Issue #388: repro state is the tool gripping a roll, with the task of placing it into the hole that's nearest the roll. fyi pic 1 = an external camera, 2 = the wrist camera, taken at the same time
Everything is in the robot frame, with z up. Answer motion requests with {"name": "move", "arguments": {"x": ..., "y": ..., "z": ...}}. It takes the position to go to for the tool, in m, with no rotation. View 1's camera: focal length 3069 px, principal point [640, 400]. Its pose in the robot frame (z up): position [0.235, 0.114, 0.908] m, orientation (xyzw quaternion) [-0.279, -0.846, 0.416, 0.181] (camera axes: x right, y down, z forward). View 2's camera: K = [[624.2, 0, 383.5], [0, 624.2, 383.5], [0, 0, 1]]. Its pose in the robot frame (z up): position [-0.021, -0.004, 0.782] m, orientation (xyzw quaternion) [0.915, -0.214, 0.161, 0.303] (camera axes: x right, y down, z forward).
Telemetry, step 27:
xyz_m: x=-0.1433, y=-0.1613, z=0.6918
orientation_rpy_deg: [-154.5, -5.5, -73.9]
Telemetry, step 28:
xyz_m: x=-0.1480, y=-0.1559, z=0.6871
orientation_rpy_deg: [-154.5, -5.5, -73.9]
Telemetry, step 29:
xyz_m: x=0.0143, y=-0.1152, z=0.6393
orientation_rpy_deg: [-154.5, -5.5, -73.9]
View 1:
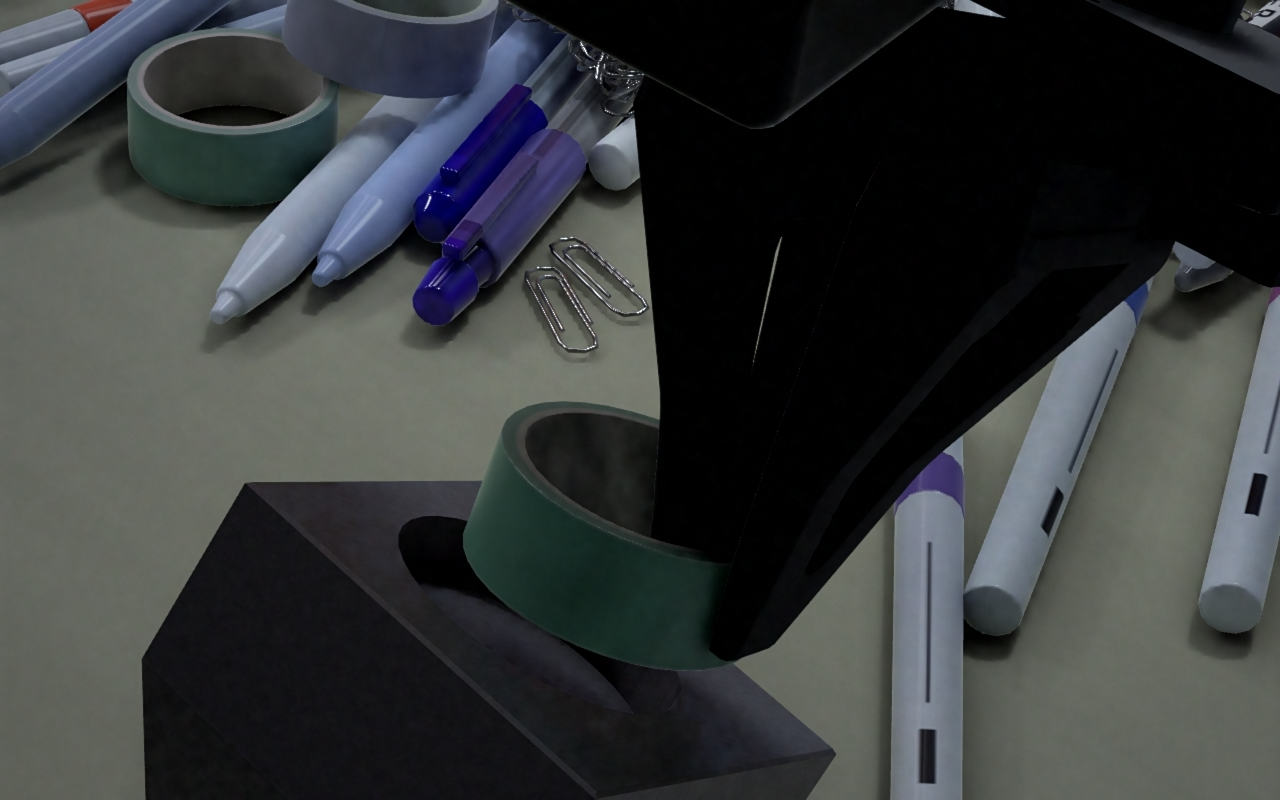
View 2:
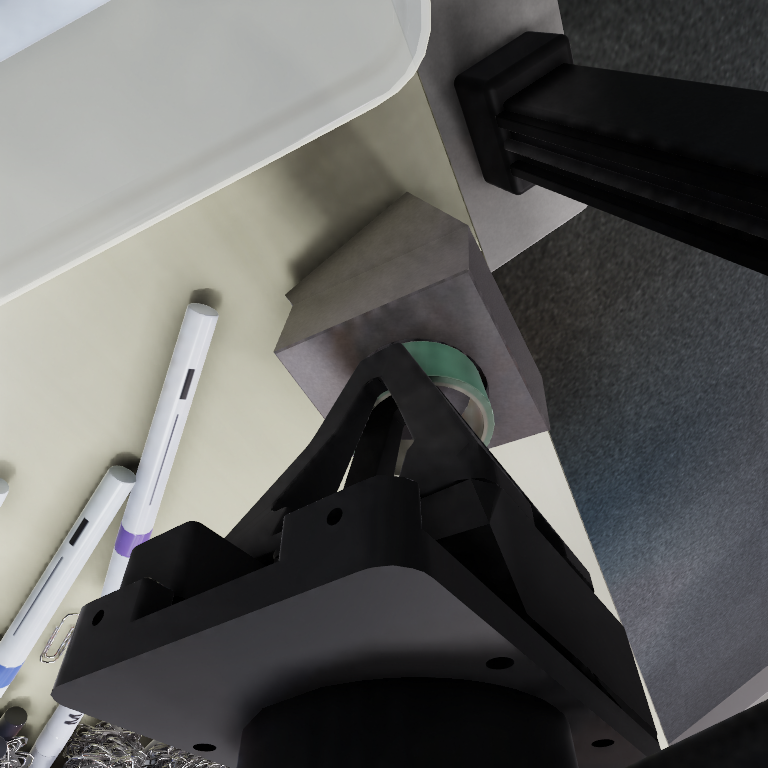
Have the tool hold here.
{"name": "move", "arguments": {"x": 0.0143, "y": -0.1152, "z": 0.6393}}

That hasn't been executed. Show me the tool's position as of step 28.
x=-0.1480, y=-0.1559, z=0.6871

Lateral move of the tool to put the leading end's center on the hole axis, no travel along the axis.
{"name": "move", "arguments": {"x": 0.0132, "y": -0.1234, "z": 0.6394}}
